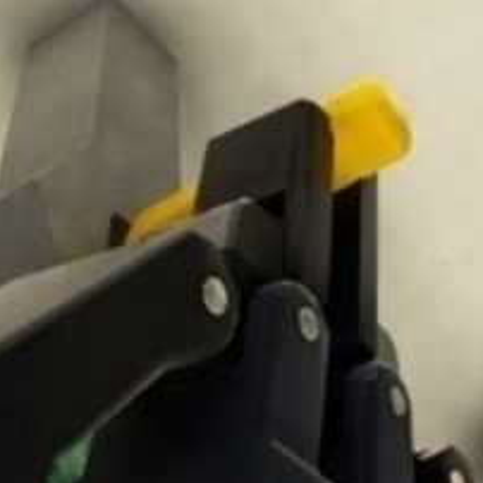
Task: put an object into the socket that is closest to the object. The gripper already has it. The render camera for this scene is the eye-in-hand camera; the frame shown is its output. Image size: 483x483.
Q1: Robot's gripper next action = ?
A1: Twist the object 20° counterclockwise, as seen from its tail end. Then push it straight in.
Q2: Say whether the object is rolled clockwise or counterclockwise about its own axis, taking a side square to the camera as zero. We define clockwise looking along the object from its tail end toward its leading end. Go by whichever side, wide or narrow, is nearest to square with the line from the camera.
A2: counterclockwise
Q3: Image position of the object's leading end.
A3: (141, 255)
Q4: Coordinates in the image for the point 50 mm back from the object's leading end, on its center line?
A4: (386, 116)
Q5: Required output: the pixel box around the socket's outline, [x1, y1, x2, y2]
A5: [104, 205, 161, 320]
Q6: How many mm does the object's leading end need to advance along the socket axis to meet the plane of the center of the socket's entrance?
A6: 1.6 mm
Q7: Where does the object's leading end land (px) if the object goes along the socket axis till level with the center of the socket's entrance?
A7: (133, 259)
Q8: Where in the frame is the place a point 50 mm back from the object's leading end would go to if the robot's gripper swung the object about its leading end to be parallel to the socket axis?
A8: (388, 121)
